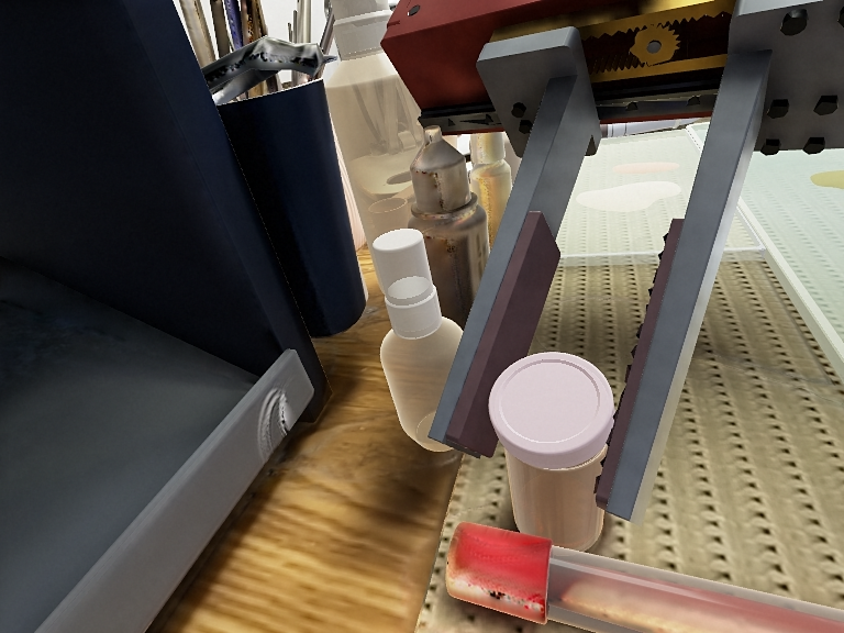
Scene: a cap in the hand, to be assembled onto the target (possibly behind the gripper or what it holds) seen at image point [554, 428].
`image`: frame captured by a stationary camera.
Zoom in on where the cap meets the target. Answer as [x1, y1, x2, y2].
[440, 320, 670, 550]
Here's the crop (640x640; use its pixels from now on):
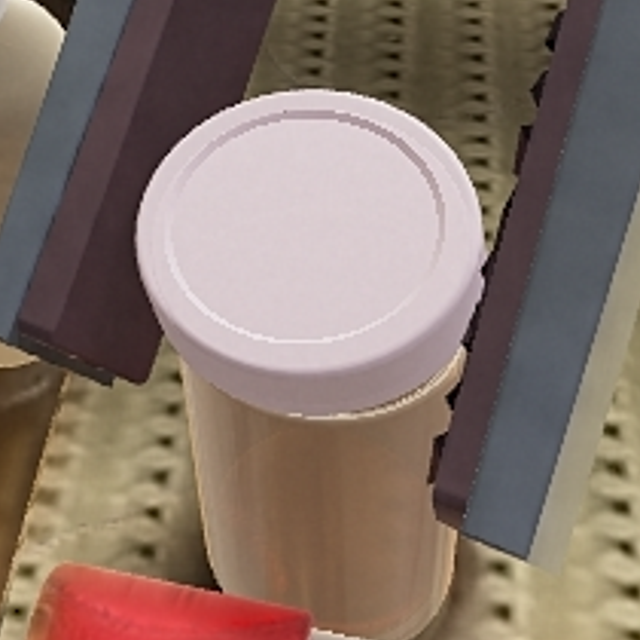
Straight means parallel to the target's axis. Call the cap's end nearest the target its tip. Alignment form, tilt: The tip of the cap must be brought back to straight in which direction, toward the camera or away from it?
The tip must be brought back 13° toward the camera.
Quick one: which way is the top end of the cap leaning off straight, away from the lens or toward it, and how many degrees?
Toward the lens, 13°
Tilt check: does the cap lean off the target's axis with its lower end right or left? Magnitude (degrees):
right, 6°
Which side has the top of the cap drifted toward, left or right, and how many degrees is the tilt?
Left, 6°
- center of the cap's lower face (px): (311, 261)
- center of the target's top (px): (318, 303)
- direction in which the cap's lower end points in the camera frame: [0.33, 0.67, 0.67]
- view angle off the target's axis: 42°
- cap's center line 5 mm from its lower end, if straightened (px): (308, 211)
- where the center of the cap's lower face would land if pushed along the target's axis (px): (313, 303)
